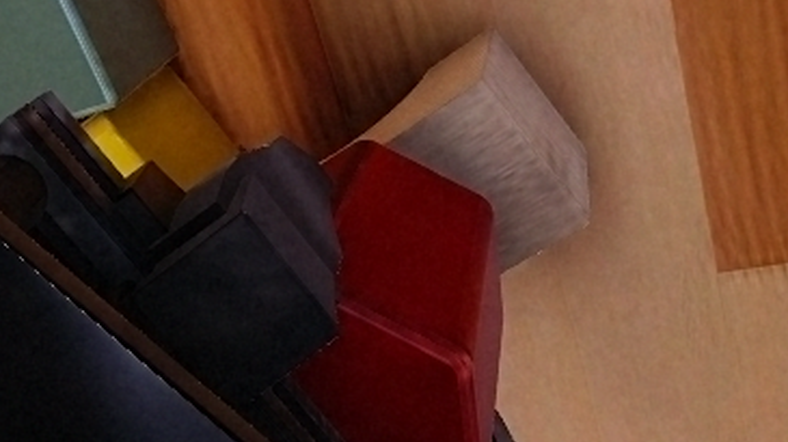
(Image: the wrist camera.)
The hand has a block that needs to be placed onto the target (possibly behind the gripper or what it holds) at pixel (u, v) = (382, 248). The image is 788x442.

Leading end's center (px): [377, 262]
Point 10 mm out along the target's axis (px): [371, 280]
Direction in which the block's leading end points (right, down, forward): [0.18, -0.37, 0.91]
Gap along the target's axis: 8 mm
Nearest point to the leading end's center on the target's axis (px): [374, 272]
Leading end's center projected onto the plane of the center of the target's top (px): [385, 239]
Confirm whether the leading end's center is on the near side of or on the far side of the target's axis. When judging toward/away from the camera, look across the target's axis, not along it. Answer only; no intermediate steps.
Near side
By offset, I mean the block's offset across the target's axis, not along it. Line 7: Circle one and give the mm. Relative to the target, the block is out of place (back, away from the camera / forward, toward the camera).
Forward, toward the camera, 2 mm
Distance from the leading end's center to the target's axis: 2 mm
